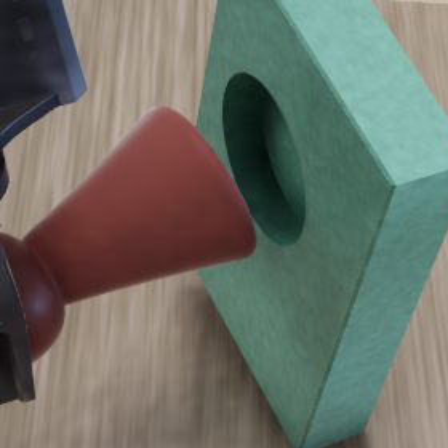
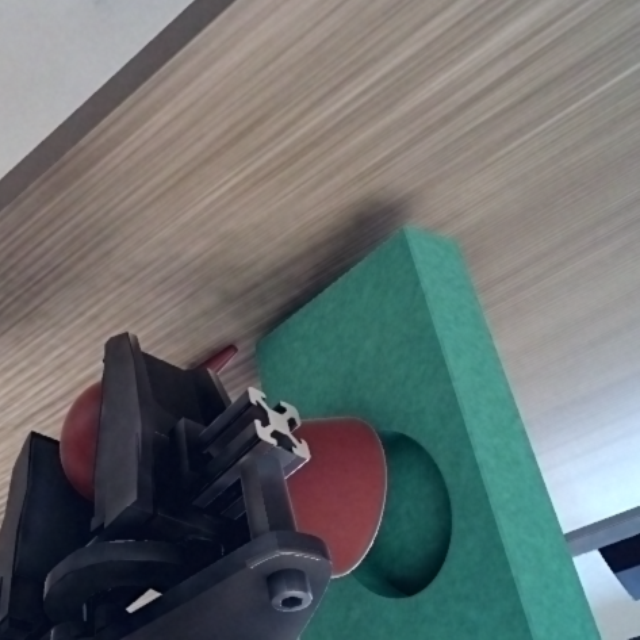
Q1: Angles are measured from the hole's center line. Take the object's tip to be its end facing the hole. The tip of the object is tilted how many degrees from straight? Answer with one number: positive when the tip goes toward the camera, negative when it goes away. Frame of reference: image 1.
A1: +5°
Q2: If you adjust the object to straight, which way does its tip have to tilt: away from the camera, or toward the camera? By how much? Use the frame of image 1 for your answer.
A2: Away from the camera, 5 degrees
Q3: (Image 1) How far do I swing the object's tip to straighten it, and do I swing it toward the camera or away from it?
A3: 5°, away from the camera
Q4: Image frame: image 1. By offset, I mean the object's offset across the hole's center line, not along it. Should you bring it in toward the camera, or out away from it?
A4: In toward the camera
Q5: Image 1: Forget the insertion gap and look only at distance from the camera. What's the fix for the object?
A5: Move it toward the camera.
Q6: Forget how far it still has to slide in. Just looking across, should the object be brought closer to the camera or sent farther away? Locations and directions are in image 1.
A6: closer
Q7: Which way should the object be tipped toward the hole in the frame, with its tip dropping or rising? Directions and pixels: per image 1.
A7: dropping
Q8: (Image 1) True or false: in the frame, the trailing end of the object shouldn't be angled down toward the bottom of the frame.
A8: True
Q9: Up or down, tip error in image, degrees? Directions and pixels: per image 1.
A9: Up 15°
